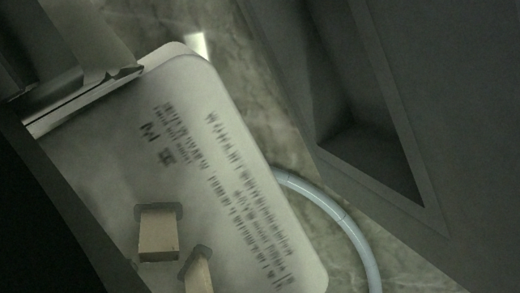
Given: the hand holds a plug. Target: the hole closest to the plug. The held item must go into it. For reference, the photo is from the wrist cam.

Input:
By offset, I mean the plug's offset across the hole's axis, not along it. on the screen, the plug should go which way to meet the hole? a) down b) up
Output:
b

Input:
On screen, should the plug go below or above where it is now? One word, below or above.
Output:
above

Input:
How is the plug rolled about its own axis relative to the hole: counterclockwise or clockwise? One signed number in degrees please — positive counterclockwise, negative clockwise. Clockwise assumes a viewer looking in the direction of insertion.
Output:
2

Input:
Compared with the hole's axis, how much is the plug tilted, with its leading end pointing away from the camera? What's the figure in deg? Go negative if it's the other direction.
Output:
-4

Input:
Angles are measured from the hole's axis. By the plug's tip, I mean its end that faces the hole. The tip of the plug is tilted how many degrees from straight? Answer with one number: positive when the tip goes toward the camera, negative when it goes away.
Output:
+4°

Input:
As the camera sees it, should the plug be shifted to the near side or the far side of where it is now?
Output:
the far side

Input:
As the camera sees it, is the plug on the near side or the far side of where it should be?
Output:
the near side

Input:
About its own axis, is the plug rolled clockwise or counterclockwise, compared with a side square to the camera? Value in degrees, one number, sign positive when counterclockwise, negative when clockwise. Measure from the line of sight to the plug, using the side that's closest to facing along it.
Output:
-19

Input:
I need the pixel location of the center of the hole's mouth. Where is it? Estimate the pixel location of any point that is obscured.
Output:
[321, 80]

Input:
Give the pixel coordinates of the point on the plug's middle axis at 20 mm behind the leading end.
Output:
[180, 182]

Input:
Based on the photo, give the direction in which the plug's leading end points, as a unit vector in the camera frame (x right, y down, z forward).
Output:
[0.86, -0.50, -0.05]

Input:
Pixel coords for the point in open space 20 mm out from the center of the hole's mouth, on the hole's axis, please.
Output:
[258, 118]

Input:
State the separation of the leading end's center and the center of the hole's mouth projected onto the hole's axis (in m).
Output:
0.0268 m

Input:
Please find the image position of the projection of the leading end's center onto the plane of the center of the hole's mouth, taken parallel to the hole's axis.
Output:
[337, 88]
